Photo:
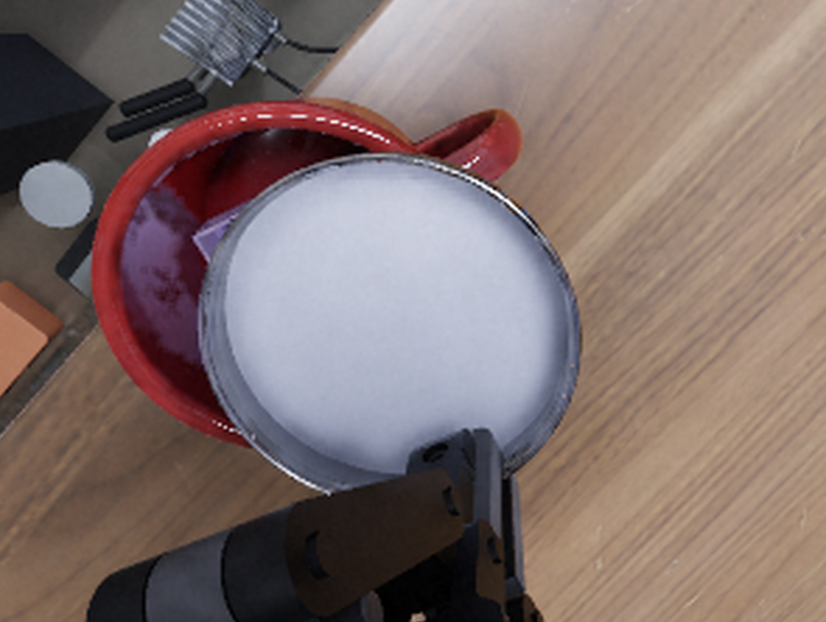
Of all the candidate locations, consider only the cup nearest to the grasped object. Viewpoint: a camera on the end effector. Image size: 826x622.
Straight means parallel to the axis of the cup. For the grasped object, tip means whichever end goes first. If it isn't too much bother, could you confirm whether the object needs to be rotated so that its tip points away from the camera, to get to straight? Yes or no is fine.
Yes
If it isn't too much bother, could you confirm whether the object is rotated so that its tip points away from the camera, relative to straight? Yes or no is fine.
No
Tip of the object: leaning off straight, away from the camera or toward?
Toward
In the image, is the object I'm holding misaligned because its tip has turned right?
Yes
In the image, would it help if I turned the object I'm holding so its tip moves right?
No
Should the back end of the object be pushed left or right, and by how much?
Right, 9.9°
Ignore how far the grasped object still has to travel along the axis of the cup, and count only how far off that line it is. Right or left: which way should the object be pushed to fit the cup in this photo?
It should be pushed to the left.
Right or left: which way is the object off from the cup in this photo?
It's off to the right.
